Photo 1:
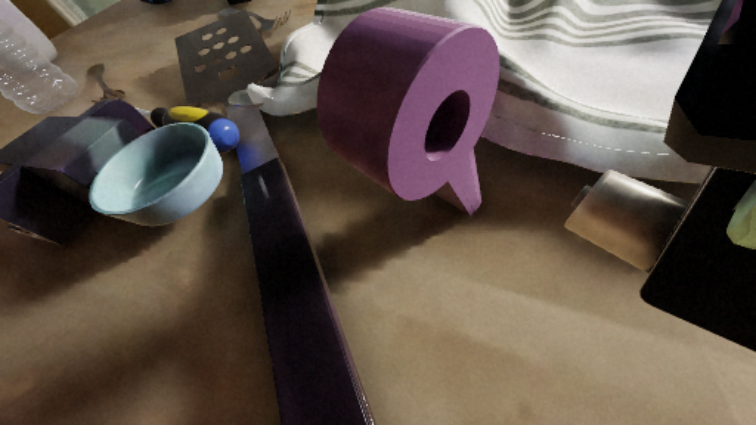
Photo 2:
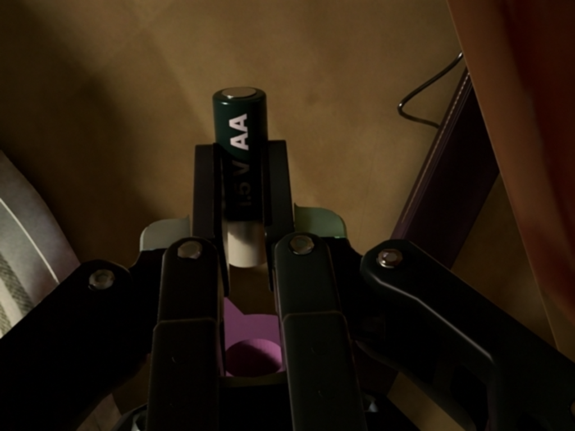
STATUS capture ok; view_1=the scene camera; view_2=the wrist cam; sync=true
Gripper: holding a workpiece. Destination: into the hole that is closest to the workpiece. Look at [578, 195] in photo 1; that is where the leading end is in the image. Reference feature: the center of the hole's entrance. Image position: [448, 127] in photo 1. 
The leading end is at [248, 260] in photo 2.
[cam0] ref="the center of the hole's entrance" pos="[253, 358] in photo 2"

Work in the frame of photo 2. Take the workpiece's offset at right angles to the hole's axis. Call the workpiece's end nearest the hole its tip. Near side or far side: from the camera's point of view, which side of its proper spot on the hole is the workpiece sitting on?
Far side
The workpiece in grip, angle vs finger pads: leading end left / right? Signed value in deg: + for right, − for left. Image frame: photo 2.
0
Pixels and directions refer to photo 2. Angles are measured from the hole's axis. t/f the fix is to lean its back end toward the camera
true
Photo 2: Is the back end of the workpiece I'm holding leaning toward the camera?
No.
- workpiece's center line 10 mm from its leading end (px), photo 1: [631, 221]
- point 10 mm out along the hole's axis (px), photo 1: [479, 141]
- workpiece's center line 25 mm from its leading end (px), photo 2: [244, 181]
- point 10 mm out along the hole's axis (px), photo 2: [252, 332]
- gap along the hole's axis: 35 mm
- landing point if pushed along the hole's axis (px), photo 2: [254, 354]
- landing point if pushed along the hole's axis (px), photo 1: [446, 134]
